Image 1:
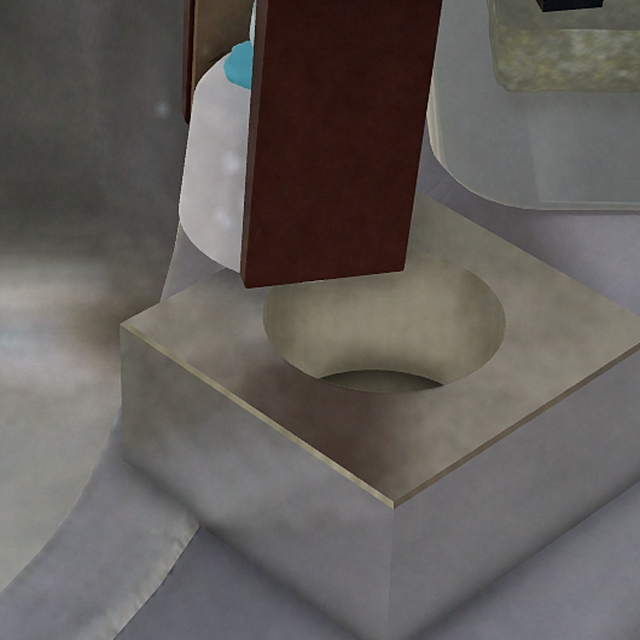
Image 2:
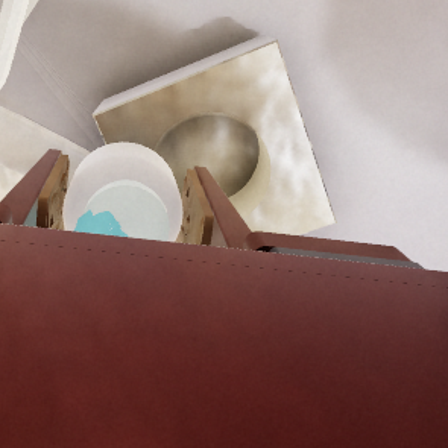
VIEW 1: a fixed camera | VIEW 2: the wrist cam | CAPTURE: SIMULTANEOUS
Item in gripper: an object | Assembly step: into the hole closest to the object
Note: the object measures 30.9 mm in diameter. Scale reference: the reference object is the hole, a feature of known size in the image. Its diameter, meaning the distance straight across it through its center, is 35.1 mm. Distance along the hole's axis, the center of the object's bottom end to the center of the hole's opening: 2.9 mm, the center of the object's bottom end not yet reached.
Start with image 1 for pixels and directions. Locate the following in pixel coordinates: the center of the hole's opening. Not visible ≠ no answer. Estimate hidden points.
(384, 317)

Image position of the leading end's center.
(281, 218)

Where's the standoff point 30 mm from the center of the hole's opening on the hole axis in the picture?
(393, 141)

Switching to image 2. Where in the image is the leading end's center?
(123, 195)

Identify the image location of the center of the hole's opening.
(209, 172)

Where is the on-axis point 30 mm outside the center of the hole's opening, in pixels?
(217, 207)

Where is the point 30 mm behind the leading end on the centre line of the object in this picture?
(122, 225)

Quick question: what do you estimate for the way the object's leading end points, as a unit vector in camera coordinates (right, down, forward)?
[-0.04, -0.24, 0.97]

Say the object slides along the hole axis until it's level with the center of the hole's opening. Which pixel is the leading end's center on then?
(124, 192)

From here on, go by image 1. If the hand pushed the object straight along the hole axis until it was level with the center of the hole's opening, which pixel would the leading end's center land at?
(281, 233)

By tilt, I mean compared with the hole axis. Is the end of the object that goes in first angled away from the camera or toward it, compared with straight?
away

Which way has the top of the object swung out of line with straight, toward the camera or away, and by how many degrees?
Toward the camera, 2°

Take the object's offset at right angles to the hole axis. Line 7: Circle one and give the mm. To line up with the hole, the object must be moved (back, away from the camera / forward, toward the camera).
Forward, toward the camera, 20.2 mm

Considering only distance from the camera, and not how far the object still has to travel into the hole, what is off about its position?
It is too far from the camera

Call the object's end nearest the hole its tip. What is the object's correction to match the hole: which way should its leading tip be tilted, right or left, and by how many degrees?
Right, 6 degrees

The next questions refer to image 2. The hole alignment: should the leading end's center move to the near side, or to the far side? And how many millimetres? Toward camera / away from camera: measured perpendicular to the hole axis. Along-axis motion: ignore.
Near side, 7.2 mm
